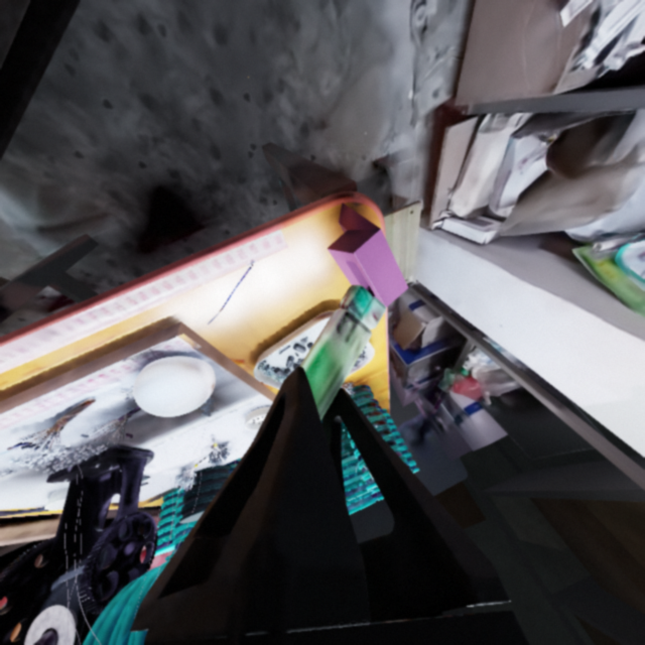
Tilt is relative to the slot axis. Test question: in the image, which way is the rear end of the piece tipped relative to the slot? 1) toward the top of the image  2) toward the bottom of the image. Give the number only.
2
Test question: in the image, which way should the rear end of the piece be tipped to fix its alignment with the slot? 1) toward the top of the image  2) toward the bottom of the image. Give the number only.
1
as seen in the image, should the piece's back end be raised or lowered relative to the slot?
it should be raised.
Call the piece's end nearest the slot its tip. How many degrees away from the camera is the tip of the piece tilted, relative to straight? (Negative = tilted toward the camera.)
6°
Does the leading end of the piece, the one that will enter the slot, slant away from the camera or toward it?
away
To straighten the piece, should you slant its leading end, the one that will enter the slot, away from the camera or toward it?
toward
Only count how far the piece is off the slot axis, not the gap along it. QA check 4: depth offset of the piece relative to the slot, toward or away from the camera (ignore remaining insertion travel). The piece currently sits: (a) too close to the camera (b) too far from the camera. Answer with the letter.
a
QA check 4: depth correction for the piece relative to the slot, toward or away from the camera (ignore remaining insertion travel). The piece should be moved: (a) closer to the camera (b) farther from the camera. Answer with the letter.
b
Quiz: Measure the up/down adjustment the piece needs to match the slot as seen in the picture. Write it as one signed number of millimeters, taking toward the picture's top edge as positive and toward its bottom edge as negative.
+11.7 mm
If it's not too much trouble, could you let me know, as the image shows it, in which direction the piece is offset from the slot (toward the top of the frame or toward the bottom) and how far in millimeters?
Toward the bottom of the frame, 11.7 mm
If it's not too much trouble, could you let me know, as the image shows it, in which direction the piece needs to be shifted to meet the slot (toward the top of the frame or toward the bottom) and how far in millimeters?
Toward the top of the frame, 11.7 mm
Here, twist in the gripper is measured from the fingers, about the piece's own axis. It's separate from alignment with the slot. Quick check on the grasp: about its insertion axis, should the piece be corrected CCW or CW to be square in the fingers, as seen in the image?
CCW
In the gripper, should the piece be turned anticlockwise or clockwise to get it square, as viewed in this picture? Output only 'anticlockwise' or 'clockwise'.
anticlockwise
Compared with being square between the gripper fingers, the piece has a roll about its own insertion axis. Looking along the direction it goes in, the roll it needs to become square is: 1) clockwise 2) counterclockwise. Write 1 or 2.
2
